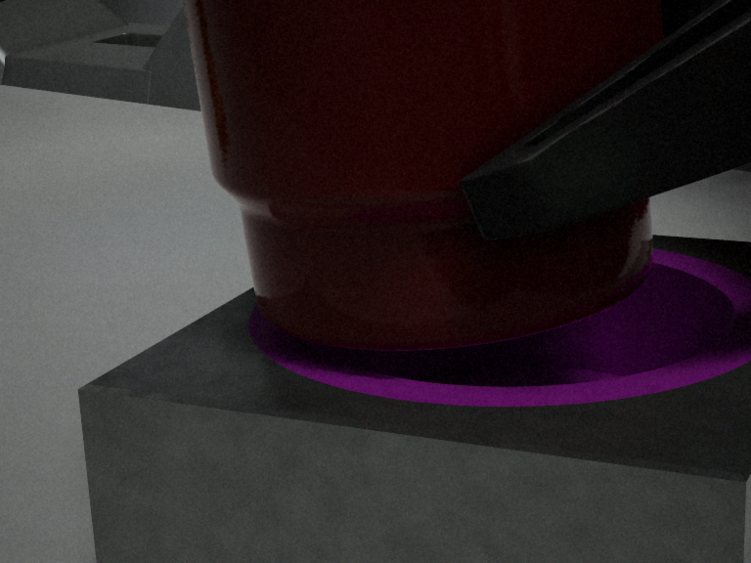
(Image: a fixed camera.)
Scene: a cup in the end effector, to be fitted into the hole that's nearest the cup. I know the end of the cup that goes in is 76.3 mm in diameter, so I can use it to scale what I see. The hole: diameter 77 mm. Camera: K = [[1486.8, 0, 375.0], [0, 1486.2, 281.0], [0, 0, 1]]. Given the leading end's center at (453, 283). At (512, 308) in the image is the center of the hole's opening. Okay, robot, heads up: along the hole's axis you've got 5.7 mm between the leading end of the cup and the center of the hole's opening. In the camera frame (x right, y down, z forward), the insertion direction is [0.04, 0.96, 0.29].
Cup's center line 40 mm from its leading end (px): (427, 56)
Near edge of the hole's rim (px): (518, 386)
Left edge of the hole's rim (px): (296, 312)
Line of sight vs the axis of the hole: 71.9 degrees
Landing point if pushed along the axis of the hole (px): (454, 314)
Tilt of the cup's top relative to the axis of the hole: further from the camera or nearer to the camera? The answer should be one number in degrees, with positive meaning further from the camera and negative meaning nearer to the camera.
-0.6
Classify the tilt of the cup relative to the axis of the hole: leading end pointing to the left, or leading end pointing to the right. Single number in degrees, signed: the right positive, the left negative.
4.7
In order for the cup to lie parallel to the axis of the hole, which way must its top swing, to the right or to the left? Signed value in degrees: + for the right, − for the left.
4.7
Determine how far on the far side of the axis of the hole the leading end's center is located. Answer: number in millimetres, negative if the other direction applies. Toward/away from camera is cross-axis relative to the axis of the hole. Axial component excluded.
-2.8
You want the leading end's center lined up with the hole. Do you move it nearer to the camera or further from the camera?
Further
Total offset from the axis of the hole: 10.5 mm
